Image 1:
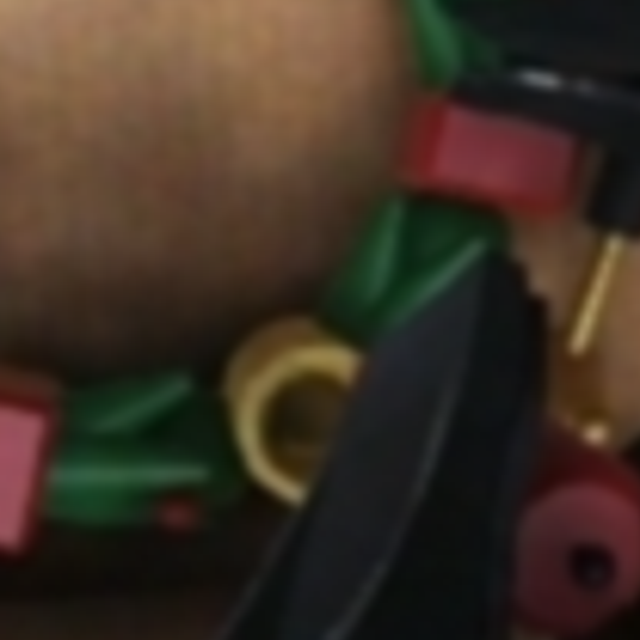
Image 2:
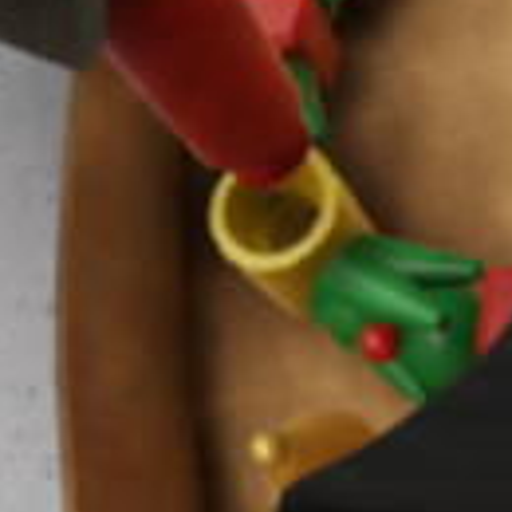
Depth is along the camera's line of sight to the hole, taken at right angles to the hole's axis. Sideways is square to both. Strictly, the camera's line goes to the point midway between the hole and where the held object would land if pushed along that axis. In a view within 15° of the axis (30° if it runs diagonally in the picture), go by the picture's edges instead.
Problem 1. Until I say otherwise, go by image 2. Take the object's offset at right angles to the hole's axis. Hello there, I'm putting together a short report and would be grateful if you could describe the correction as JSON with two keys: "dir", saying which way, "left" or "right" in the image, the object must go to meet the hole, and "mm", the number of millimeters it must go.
{"dir": "left", "mm": 4.8}

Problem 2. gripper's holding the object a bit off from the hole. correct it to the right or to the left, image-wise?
to the left

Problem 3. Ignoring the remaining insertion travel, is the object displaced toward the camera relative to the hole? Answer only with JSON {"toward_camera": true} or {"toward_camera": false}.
{"toward_camera": true}
